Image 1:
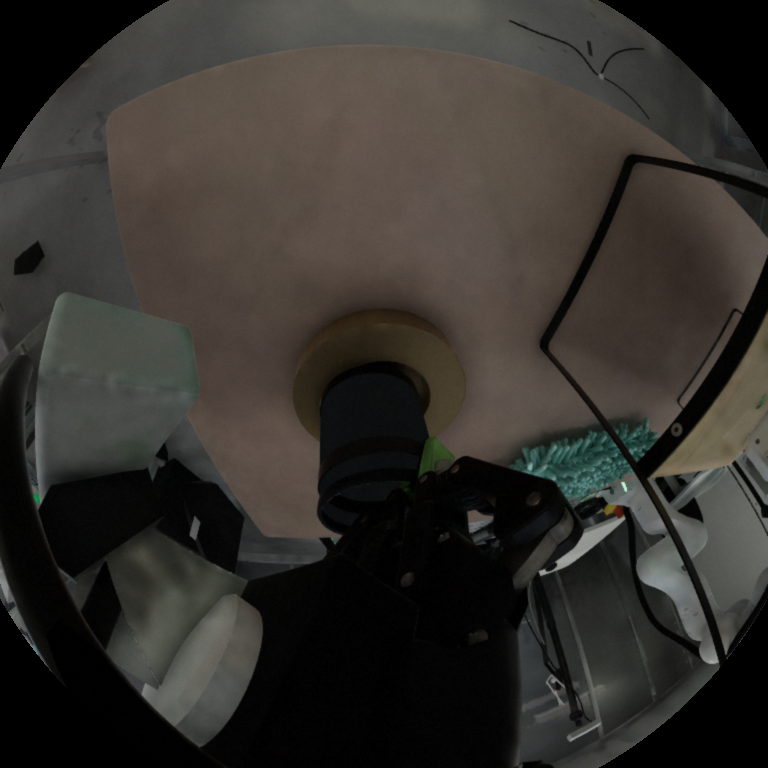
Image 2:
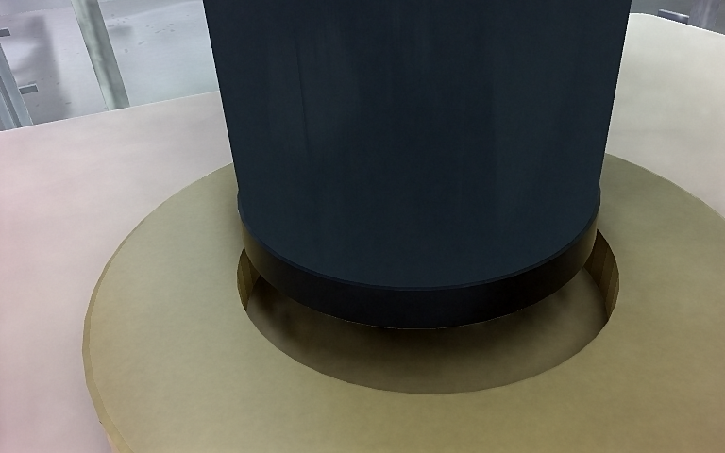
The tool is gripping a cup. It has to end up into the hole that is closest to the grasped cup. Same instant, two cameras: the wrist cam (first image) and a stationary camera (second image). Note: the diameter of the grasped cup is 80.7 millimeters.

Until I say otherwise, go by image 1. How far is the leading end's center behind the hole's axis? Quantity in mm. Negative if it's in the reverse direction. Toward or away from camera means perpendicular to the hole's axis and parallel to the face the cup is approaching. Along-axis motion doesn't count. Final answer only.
-3.7
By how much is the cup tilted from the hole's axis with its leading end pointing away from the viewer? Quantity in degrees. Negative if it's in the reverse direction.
-1
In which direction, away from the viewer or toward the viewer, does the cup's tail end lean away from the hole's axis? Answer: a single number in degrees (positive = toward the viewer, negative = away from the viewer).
-1
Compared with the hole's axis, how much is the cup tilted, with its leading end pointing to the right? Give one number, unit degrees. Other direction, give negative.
-1
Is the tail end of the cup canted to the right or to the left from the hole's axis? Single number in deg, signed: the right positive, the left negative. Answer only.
1
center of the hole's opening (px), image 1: (381, 403)
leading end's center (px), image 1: (369, 404)
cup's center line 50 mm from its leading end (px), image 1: (375, 453)
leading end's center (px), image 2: (414, 212)
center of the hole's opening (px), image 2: (422, 250)
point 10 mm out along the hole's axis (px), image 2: (422, 213)
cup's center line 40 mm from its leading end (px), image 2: (412, 44)
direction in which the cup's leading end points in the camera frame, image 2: [0.06, 0.82, 0.57]
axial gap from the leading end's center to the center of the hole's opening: 4.2 mm
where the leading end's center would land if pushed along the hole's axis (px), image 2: (414, 227)
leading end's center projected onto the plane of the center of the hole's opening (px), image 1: (369, 401)
